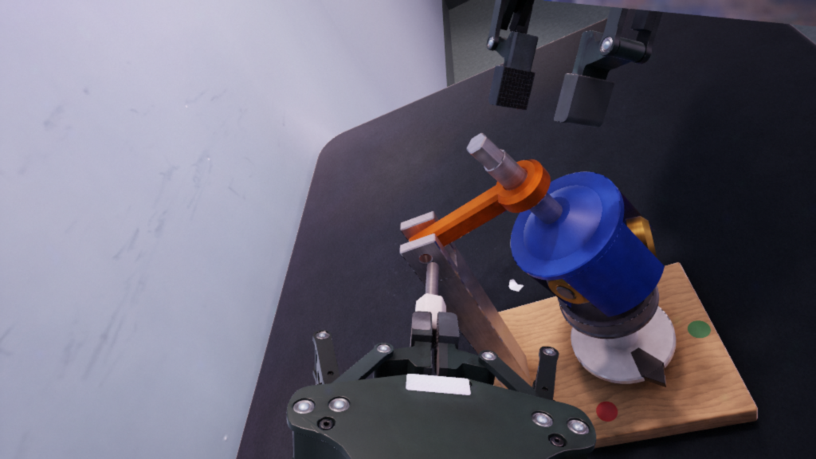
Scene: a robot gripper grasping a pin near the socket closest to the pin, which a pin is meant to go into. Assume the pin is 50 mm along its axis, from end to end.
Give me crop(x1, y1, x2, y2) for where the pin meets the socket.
crop(370, 230, 470, 330)
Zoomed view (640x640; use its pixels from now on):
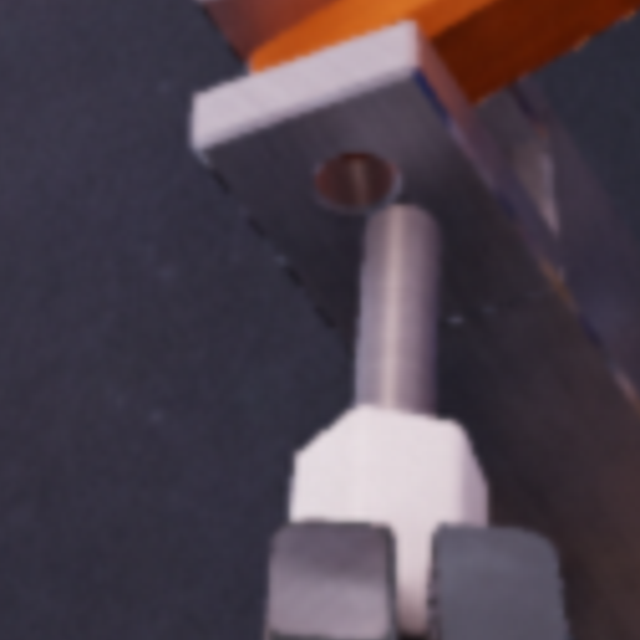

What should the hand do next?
Swing the pin's back end 3 deg right and 11 deg farther from the camera, pivoting on its leading end. Move the pin 3.7 mm left and 2.0 mm closer to the camera. Then slide it straight in.

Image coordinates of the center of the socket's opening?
(355, 182)

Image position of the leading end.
(402, 227)

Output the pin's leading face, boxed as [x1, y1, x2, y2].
[366, 198, 439, 256]

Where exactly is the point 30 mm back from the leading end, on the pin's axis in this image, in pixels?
(390, 489)

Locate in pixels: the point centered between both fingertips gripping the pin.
(400, 621)

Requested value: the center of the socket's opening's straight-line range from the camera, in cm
24.6 cm

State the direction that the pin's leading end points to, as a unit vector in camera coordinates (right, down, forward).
[0.07, -0.56, 0.82]

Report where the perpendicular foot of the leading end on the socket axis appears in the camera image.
(356, 212)

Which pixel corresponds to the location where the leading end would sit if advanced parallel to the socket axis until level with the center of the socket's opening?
(401, 197)
